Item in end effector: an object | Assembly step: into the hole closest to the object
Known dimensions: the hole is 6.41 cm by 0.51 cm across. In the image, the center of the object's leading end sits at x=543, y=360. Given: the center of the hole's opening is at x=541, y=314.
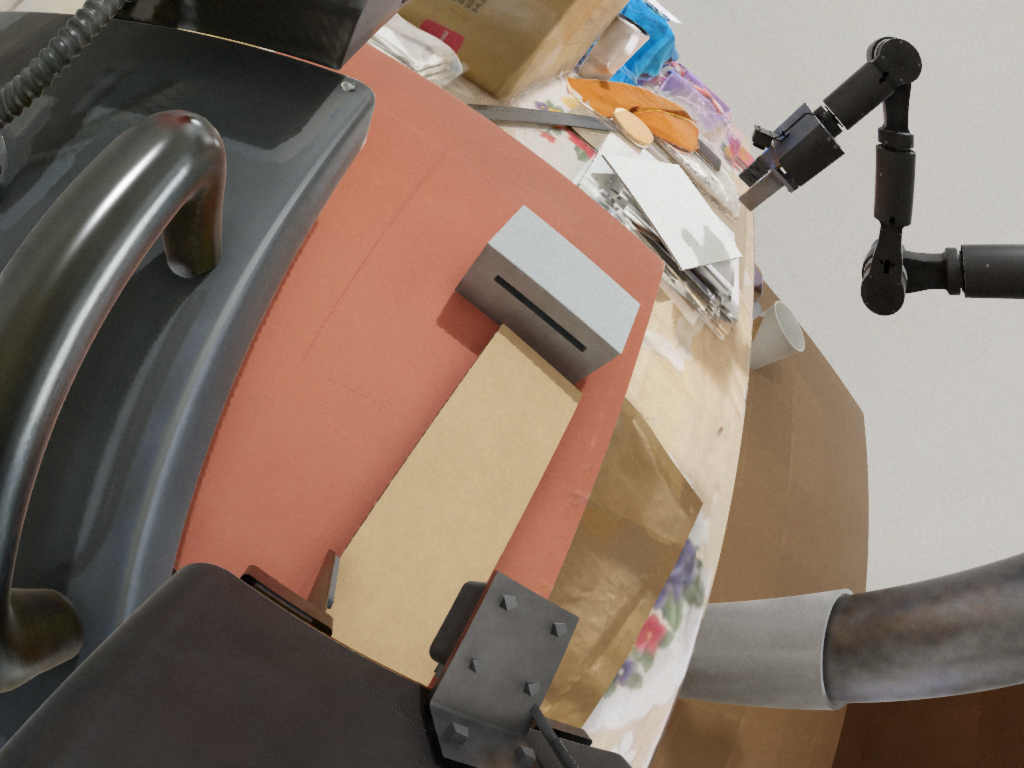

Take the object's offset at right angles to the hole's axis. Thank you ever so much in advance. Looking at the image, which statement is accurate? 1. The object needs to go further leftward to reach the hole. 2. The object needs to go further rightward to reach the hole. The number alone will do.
1
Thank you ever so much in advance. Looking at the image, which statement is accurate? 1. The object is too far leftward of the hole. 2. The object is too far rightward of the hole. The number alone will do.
2
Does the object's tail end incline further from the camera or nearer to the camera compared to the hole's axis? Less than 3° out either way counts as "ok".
ok
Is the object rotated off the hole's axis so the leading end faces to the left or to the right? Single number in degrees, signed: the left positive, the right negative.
-1.0
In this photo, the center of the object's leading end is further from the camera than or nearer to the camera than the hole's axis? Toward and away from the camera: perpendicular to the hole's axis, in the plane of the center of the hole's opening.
further
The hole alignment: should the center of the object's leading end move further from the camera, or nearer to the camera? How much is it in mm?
nearer, 20 mm
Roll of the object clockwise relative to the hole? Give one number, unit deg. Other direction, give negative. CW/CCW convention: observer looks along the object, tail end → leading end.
3.1
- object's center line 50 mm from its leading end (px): x=503, y=427
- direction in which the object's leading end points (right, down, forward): [0.44, -0.70, 0.56]
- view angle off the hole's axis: 45.2°
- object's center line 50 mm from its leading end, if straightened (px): x=505, y=427
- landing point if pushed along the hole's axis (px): x=550, y=347
